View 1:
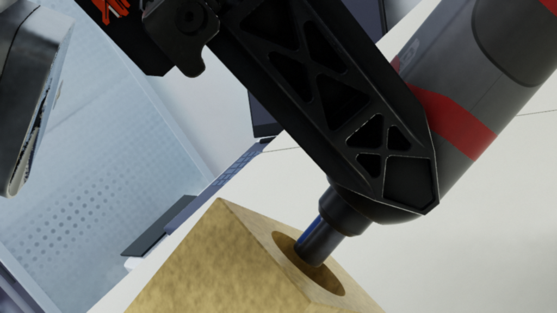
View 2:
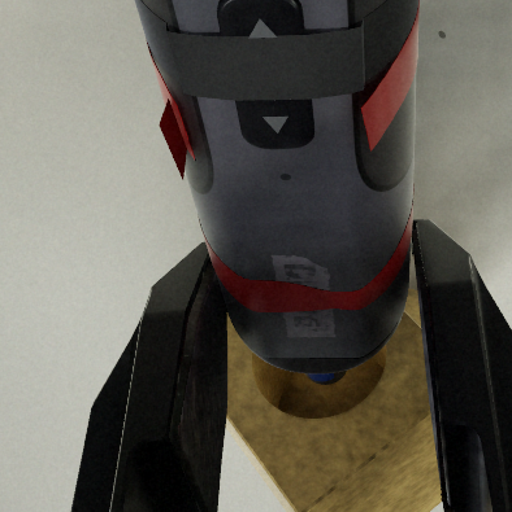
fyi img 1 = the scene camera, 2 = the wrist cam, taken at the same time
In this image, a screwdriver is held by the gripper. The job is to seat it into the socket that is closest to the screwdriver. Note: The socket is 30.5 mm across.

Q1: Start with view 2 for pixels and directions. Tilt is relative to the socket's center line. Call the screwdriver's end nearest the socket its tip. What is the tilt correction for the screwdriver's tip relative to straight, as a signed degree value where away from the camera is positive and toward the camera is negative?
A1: -5°
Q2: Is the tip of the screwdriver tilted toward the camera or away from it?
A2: away
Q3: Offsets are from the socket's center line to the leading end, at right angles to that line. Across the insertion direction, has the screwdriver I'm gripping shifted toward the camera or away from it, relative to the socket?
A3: It has shifted toward the camera.
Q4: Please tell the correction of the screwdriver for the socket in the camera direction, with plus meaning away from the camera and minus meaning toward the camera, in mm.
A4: +4 mm
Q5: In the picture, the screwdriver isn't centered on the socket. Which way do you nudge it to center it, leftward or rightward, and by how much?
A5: Leftward, 1 mm
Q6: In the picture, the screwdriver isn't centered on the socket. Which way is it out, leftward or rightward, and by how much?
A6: Rightward, 1 mm
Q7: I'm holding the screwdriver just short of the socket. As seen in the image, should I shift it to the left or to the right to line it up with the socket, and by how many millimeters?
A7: To the left, 1 mm
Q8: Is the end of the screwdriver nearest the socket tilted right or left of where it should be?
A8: left
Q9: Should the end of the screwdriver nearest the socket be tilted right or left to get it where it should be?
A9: right
